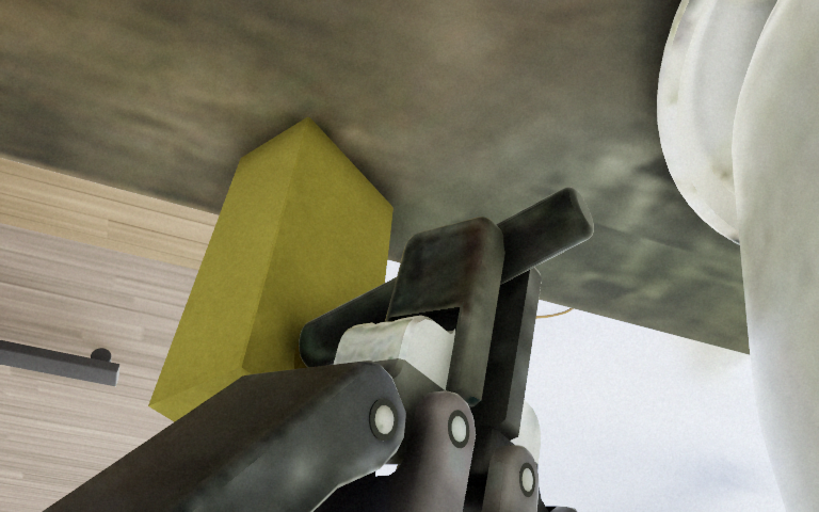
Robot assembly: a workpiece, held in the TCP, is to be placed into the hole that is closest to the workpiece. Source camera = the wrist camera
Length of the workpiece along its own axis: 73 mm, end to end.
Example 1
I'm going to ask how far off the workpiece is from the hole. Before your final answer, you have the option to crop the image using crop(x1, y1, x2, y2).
crop(230, 270, 390, 430)
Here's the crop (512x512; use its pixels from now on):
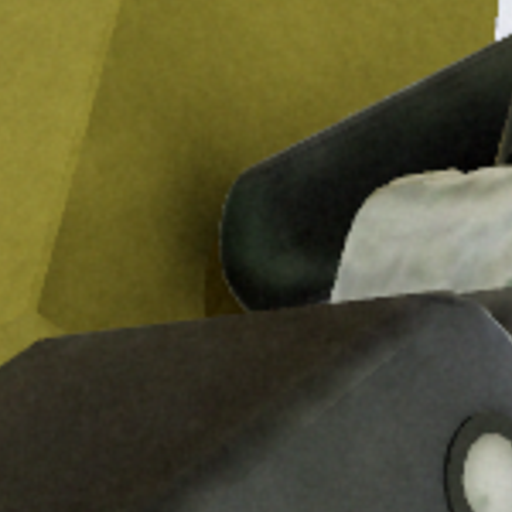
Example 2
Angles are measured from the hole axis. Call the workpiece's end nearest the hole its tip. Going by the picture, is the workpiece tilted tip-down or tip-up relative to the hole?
tip-down
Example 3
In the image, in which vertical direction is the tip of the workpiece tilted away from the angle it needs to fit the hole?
Down
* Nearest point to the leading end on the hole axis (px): x=276, y=303
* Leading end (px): x=254, y=253
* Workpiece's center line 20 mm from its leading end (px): x=462, y=148
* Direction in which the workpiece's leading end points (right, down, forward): [-0.79, 0.43, 0.43]
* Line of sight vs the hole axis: 53.0°
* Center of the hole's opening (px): x=265, y=308
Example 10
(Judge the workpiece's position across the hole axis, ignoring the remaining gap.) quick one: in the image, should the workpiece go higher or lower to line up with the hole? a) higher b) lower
b
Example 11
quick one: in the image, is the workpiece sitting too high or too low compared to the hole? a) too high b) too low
a
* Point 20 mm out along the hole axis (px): x=480, y=222
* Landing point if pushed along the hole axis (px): x=243, y=258
